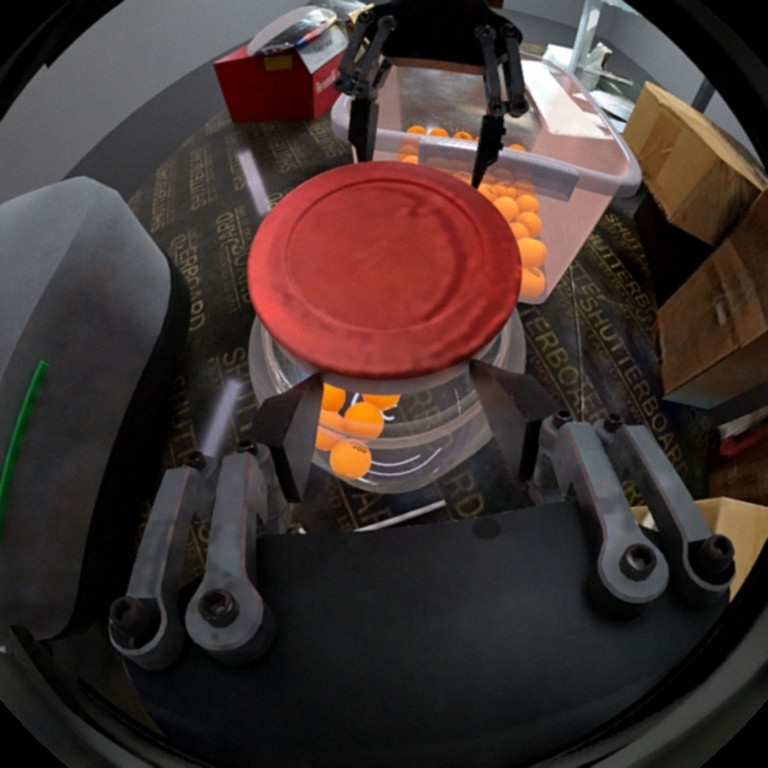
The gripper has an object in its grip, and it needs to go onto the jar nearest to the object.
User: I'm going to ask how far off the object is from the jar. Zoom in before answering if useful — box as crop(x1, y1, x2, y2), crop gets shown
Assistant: crop(230, 120, 630, 520)
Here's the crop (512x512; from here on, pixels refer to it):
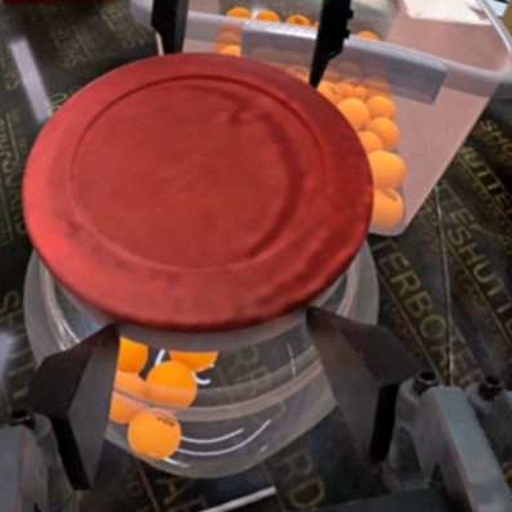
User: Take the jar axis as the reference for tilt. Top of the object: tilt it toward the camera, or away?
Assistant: Away
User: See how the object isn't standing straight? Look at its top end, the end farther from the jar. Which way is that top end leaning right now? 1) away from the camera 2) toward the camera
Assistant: 2
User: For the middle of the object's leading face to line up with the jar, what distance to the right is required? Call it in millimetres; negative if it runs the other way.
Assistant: 0
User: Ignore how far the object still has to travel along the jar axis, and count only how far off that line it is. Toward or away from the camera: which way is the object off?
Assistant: Away from the camera
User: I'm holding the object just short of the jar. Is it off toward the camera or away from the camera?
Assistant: It's off away from the camera.
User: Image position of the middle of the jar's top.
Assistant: (198, 235)
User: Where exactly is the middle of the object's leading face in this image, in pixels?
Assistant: (197, 192)
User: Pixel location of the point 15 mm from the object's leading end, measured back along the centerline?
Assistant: (197, 168)
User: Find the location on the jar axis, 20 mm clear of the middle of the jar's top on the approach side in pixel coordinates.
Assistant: (197, 206)
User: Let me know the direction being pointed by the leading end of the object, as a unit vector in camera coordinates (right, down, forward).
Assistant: [0.01, 0.29, 0.96]
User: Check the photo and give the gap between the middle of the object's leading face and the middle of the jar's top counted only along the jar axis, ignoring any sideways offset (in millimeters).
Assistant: 18
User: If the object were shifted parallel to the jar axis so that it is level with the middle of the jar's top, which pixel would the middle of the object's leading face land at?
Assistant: (198, 219)
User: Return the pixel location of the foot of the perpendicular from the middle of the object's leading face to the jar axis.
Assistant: (197, 209)
